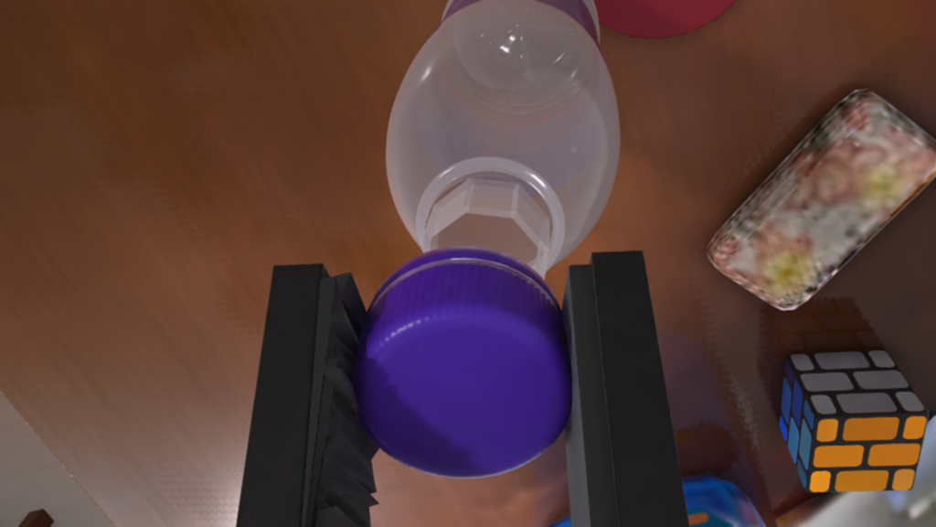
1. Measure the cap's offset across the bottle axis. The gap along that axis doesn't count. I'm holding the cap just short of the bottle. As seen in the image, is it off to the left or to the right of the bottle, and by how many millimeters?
To the left, 1 mm

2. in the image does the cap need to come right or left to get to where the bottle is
right

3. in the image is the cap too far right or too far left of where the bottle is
too far left

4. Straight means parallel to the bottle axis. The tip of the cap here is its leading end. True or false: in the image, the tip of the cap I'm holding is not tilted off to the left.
False

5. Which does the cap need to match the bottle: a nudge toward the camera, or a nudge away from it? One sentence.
It needs a nudge away from the camera.

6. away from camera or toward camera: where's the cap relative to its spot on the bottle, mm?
toward camera, 4 mm
